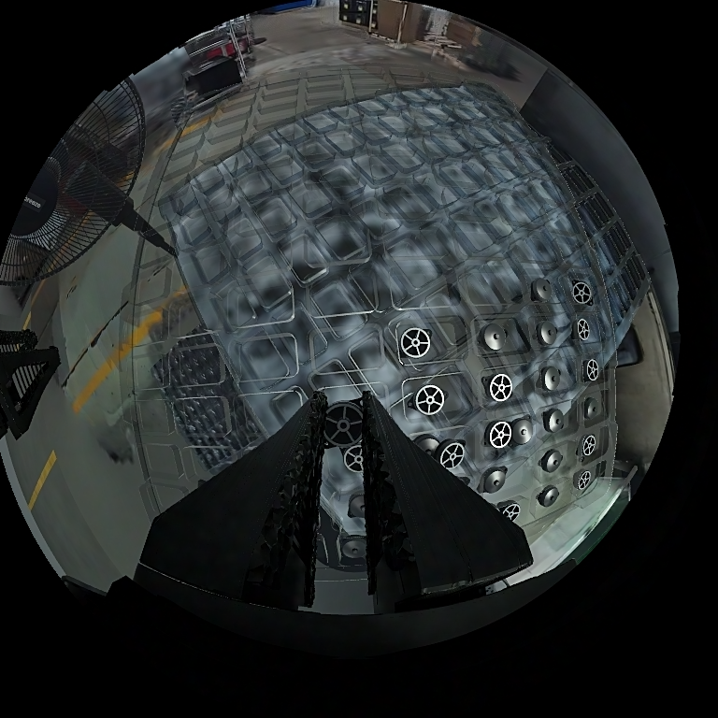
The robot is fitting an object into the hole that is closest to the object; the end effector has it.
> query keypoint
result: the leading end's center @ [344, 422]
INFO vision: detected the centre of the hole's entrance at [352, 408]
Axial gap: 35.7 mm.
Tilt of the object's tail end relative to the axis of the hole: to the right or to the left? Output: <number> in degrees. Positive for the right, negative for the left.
0

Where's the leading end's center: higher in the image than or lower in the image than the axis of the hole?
Lower

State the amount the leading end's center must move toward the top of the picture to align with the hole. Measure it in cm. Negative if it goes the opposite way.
0.1

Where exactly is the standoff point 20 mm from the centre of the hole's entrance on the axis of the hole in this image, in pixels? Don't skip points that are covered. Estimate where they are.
[352, 413]

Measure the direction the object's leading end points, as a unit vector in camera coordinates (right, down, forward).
[-0.02, 0.08, 1.00]

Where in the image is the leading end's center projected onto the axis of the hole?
[352, 420]

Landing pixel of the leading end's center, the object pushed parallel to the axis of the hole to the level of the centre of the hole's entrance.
[346, 410]

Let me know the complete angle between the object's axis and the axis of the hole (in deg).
2°
